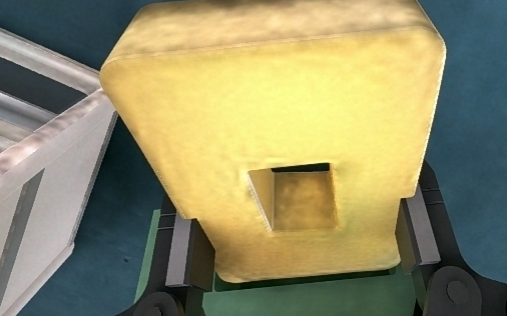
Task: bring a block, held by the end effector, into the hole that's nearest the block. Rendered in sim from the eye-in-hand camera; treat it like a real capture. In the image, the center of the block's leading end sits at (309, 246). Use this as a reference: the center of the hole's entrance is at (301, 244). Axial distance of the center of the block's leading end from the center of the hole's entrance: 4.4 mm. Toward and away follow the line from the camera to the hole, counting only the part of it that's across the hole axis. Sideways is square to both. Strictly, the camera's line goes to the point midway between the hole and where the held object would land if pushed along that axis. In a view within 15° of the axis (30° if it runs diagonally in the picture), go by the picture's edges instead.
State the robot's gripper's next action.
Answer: Swing the block's back end 8° to the left and 7° toward the viewer, pivoting on its leading end. Shift the block 2.6 mm to the left and 4.0 mm away from the viewer. Then push it straight in.

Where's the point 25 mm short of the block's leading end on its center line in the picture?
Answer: (304, 217)

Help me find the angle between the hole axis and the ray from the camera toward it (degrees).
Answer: 16

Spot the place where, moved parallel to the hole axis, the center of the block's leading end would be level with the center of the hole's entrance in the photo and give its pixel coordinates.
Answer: (310, 248)
